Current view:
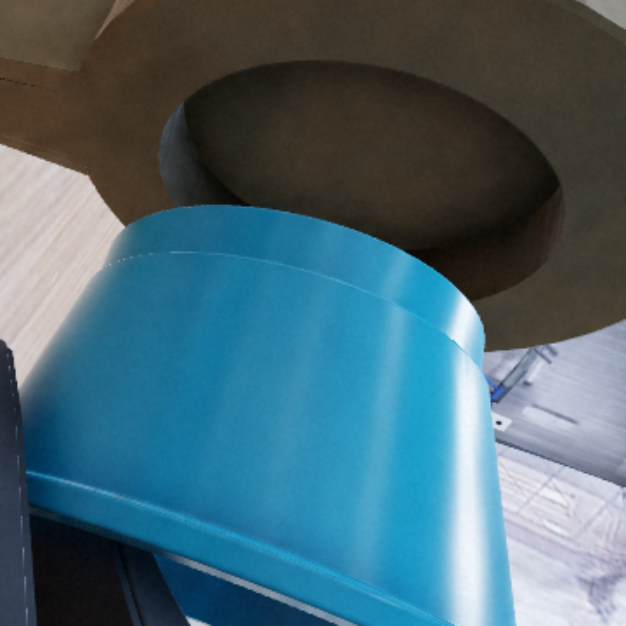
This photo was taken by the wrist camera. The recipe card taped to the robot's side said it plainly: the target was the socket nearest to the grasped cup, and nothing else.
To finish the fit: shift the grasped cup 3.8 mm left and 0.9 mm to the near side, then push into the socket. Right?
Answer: No. That move goes the wrong way. Tilt the grasped cup's rear end 2.7 degrees left, pivoting on its leading end. Shift the grasped cup 3.8 mm right and 0.9 mm to the near side. Then push it straight in.
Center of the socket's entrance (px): [338, 205]
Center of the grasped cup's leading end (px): [278, 310]
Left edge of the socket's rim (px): [158, 157]
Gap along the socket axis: 21.1 mm
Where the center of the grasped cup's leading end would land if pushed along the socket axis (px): [313, 201]
